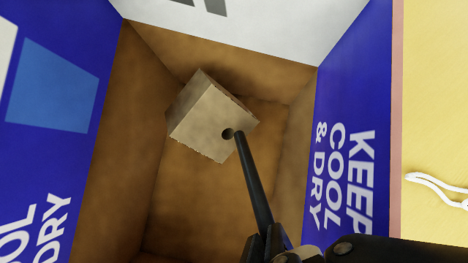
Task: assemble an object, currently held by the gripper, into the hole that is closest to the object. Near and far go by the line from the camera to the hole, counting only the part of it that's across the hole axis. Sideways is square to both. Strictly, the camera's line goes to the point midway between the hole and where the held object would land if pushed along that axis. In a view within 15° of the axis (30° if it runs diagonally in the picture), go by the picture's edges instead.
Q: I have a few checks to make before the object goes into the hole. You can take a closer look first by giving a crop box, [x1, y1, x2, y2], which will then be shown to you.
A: [190, 80, 290, 180]
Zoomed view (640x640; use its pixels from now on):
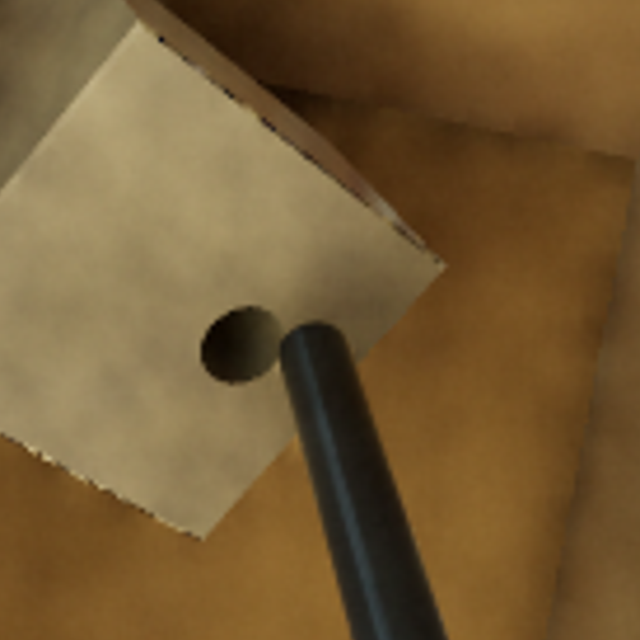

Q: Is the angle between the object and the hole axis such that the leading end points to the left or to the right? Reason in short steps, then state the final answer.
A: Leading end at (310, 342)
50 mm back along its center line: (390, 608)
If it were straight, that would be at (472, 571)
The difference has a component of 89.3 px to the left
At about 9.22 px/mm, that's 89.3 / 9.22 = 9.7 mm
Its rear end leans asin(9.7 / 50) = 11° that way, so its leading end points to the right
So: right

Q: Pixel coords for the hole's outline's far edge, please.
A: (263, 375)

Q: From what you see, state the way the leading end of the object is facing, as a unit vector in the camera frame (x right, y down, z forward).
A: [-0.16, -0.57, 0.81]

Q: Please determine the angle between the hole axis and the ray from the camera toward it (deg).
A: 36

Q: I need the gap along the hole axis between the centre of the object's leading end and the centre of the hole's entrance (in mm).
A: 7.8

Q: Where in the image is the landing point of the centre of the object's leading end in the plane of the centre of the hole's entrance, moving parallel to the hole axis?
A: (291, 315)

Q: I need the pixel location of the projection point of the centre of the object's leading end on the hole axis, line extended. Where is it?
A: (261, 374)
